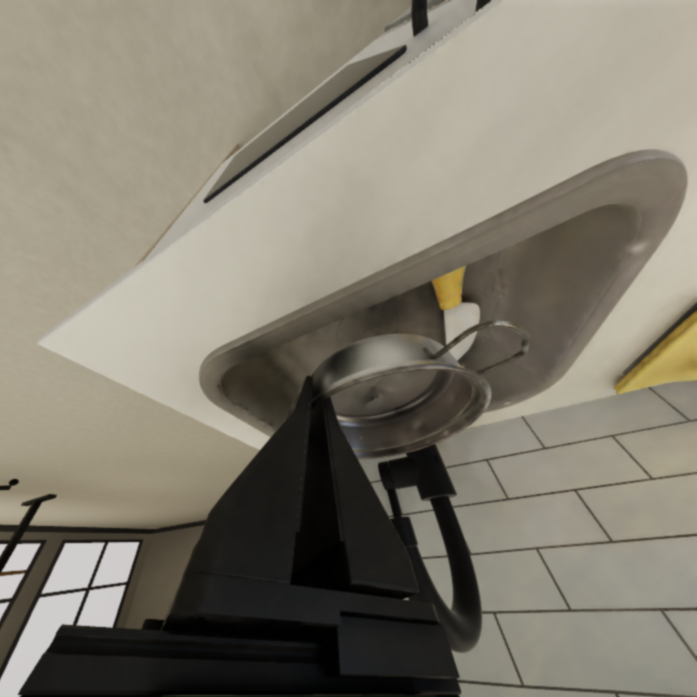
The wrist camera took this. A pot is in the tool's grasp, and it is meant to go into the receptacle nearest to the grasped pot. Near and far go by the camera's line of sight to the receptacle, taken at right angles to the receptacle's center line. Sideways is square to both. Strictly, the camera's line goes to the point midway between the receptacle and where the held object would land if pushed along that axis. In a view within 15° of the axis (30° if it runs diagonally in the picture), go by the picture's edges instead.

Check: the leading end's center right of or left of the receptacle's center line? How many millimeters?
10.5 mm left
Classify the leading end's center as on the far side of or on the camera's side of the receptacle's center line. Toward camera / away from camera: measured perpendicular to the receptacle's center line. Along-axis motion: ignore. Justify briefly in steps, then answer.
Leading end at (373, 384), receptacle at (393, 391)
Gap along the axis ≈ 10.5 mm
Pushed straight in, it lands at (369, 371)
Its miss has a component of 25.9 px towards the camera
Scale that way ≈ 0.79 px/mm
Offset = 25.9 / 0.79 = 32.8 mm
=> camera's side
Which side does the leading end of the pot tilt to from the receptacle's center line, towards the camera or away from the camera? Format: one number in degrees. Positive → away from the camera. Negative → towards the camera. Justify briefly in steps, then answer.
If it were straight, the pot would be seen about 56° from end-on
It's seen about 56° from end-on
Its tail end leans 56 - 56 = 0°
=> 0
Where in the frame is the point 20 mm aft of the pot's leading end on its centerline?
(382, 412)
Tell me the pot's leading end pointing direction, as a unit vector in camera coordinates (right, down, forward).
[-0.07, -0.79, 0.61]
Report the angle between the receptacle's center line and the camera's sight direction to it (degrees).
59
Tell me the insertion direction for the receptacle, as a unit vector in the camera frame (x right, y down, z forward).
[-0.08, -0.80, 0.60]
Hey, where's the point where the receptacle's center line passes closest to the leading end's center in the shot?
(397, 403)
